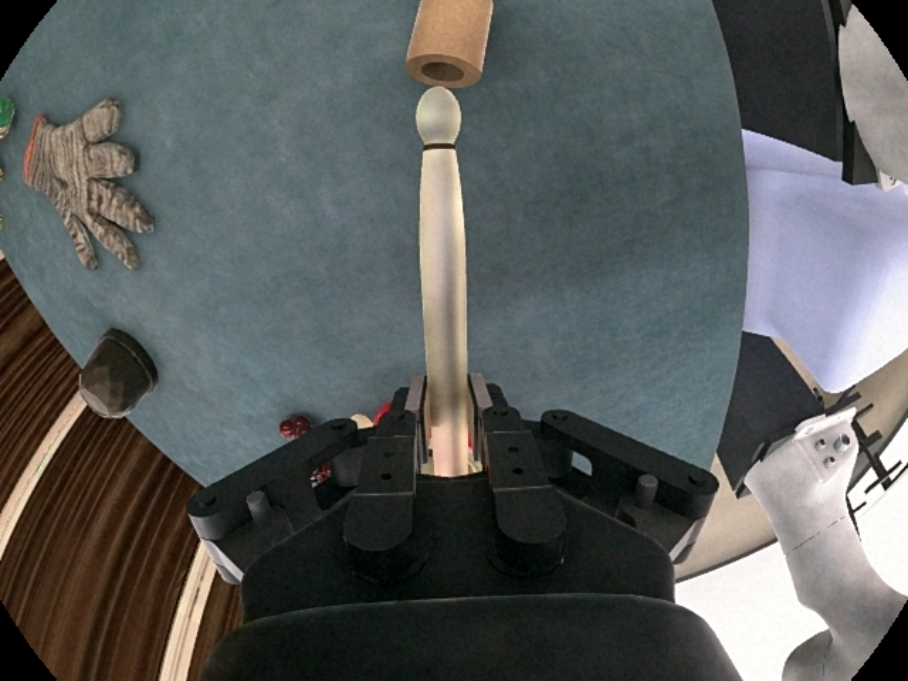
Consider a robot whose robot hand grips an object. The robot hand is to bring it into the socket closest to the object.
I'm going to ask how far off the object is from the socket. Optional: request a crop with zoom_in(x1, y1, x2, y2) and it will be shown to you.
zoom_in(340, 0, 580, 240)
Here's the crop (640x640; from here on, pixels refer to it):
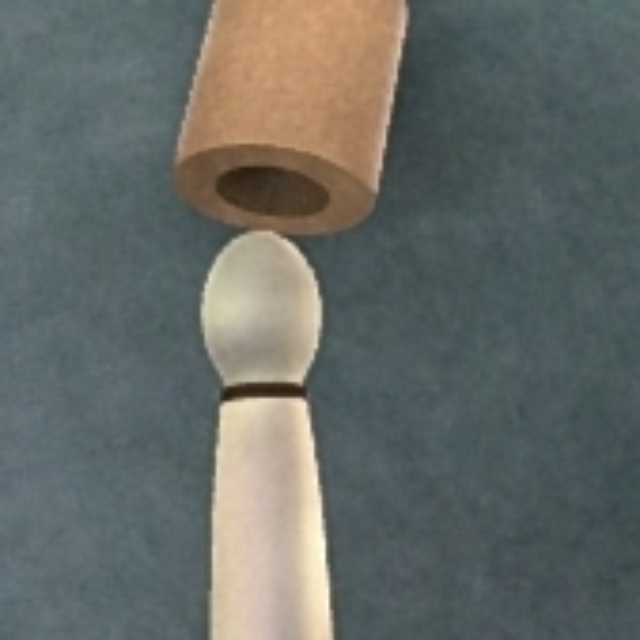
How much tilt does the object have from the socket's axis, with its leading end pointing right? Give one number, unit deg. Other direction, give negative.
-11
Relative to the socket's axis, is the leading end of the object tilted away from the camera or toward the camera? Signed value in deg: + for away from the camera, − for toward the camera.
-9
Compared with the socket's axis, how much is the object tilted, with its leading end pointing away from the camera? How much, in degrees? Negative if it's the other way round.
-9
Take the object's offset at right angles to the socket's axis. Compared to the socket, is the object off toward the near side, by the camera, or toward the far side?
Toward the near side, 11 mm.
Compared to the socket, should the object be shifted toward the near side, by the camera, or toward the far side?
Toward the far side, 11 mm.
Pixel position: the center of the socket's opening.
(272, 192)
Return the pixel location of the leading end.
(259, 232)
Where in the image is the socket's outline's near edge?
(277, 166)
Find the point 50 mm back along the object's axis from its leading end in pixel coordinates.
(270, 602)
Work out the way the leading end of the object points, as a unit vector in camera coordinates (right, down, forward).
[-0.03, -0.91, -0.41]
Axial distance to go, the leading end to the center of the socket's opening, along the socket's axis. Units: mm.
12 mm
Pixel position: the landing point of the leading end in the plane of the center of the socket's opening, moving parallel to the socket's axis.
(274, 157)
